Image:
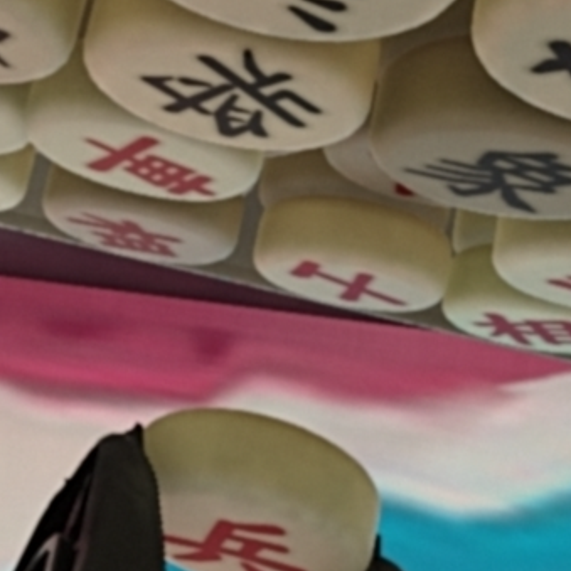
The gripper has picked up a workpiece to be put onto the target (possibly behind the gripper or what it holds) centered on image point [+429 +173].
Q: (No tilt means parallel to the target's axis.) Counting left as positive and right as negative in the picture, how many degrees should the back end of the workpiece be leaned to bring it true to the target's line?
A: -3°

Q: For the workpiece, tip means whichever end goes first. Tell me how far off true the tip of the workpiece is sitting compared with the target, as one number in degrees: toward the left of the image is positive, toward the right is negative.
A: -3°

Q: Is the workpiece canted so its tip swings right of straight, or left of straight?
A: Right

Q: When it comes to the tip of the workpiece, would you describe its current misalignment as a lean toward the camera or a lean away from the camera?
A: Away

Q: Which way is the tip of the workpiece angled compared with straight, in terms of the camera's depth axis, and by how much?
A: Away from the camera, 20°

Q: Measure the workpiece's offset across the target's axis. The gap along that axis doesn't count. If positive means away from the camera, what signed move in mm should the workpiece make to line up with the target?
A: +7.4 mm

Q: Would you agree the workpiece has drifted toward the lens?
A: Yes

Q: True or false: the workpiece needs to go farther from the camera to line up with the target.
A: True

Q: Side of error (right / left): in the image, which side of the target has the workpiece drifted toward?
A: Left
